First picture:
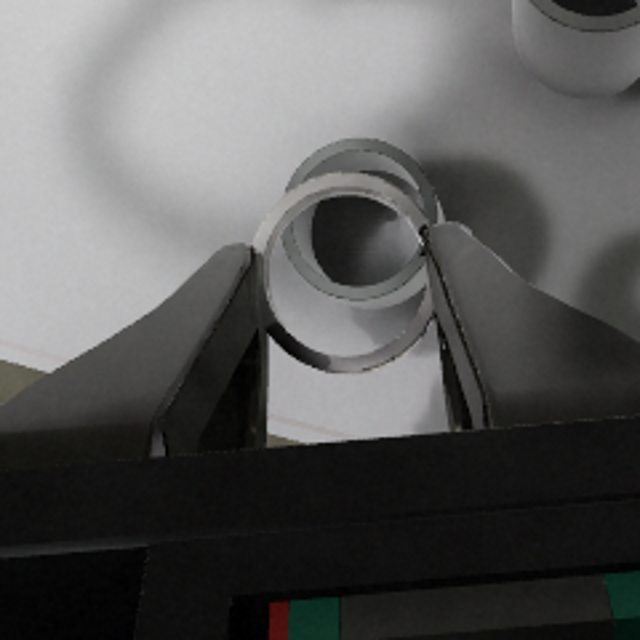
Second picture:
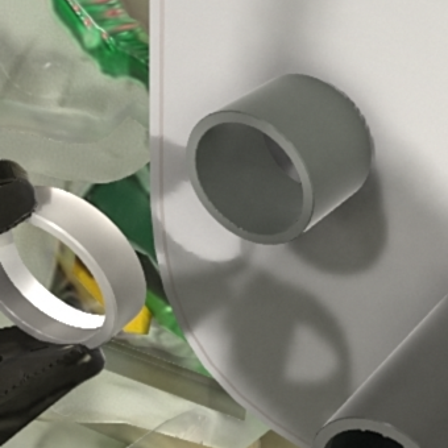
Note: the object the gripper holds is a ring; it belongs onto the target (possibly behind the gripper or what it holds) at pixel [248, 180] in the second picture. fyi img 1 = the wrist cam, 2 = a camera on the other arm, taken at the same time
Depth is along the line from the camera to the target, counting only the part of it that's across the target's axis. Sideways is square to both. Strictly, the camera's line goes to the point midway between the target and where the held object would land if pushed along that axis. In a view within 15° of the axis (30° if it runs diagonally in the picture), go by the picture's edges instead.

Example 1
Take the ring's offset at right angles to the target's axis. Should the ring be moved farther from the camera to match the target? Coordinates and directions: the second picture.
No

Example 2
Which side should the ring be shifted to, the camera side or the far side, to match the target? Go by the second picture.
The camera side, 11.0 mm.

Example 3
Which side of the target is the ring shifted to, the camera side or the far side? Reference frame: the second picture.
The far side, 11.0 mm.

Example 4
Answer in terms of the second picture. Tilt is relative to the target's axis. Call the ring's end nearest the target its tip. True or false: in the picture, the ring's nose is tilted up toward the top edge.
True

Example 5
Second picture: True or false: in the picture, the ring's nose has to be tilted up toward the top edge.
False

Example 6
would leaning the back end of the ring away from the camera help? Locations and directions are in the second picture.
no

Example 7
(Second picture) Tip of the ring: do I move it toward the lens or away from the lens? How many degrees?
Away from the lens, 2°
